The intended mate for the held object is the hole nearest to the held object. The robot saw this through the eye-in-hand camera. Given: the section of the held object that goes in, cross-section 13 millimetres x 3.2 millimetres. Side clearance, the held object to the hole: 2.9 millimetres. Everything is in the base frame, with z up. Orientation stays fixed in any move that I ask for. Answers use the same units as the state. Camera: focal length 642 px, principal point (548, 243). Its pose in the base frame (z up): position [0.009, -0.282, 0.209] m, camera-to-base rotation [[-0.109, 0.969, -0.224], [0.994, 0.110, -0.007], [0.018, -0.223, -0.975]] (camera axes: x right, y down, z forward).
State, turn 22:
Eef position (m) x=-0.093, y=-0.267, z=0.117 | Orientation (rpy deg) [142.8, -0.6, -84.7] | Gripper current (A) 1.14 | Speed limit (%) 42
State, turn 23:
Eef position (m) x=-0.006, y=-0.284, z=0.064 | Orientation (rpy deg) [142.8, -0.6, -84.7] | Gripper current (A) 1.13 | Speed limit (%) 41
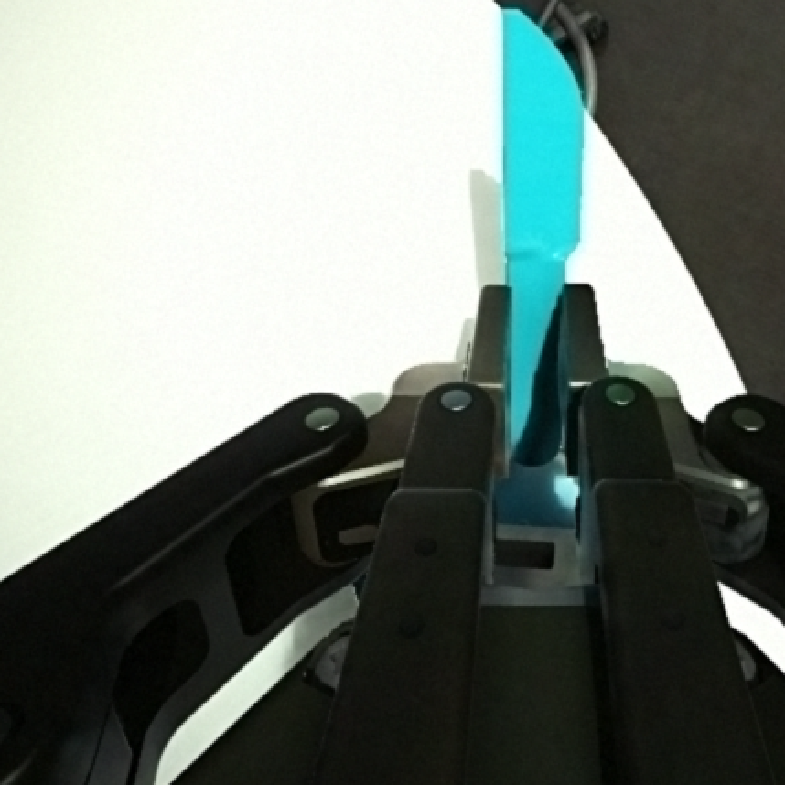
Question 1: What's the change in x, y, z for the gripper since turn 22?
x=0.087, y=-0.017, z=-0.053
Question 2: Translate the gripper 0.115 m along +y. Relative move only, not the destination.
x=0.000, y=0.115, z=0.000
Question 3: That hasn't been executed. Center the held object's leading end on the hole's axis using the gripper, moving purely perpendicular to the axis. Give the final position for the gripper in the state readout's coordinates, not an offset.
x=-0.005, y=-0.288, z=0.065
